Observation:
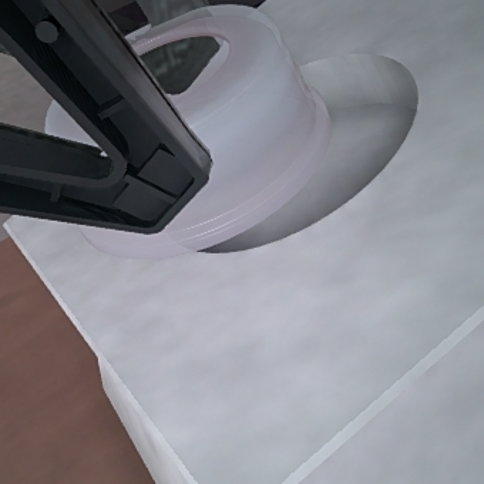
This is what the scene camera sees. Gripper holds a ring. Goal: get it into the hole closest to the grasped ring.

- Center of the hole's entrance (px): (280, 147)
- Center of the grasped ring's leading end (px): (200, 167)
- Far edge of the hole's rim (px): (241, 96)
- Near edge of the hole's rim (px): (330, 214)
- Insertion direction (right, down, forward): [0.53, 0.64, 0.56]
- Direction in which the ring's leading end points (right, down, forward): [0.39, 0.70, 0.60]
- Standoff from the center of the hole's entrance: 5 mm
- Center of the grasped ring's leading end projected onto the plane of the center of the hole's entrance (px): (214, 188)
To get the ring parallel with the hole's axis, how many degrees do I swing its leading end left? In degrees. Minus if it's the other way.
-8
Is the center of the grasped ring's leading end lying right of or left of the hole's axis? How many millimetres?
Left, 13 mm
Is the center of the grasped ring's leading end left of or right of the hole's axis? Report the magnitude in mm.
Left, 13 mm
